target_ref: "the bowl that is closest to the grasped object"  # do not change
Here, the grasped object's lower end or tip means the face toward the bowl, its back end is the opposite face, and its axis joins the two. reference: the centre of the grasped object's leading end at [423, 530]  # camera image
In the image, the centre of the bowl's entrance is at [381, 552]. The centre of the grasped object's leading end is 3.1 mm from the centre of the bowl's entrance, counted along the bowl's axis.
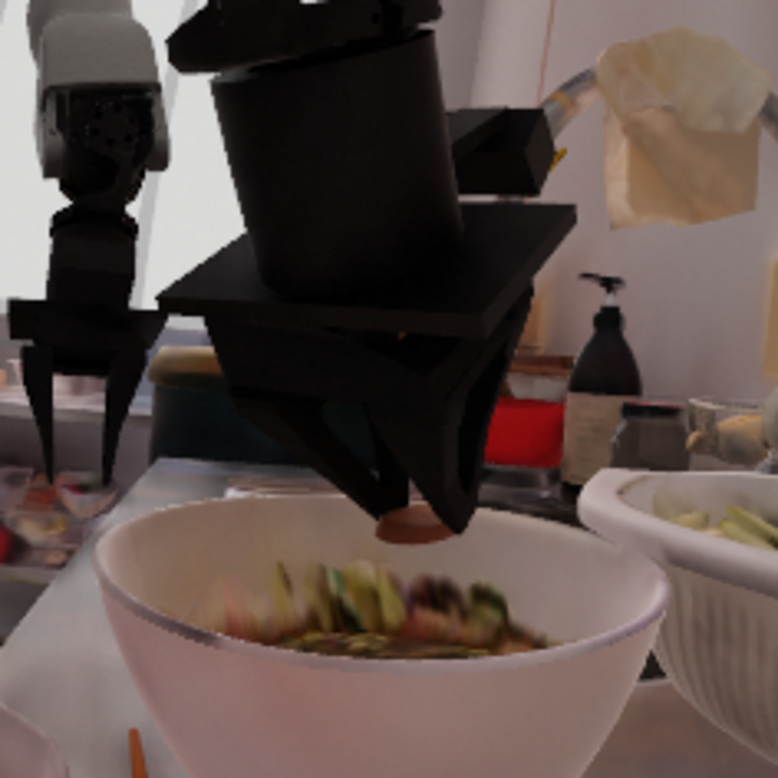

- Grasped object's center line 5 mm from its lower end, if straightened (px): [424, 516]
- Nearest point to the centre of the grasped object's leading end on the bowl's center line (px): [382, 542]
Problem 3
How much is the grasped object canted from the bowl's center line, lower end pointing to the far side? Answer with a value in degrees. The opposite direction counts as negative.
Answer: -1
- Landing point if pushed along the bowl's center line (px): [423, 539]
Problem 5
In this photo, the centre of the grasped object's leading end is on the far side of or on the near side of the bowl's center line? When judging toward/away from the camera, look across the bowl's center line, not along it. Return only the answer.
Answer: Far side
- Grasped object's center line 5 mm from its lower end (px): [424, 516]
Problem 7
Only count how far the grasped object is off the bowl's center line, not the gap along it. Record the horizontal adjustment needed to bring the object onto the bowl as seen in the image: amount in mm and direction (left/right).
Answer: 13 mm left
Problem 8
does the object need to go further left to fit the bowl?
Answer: yes
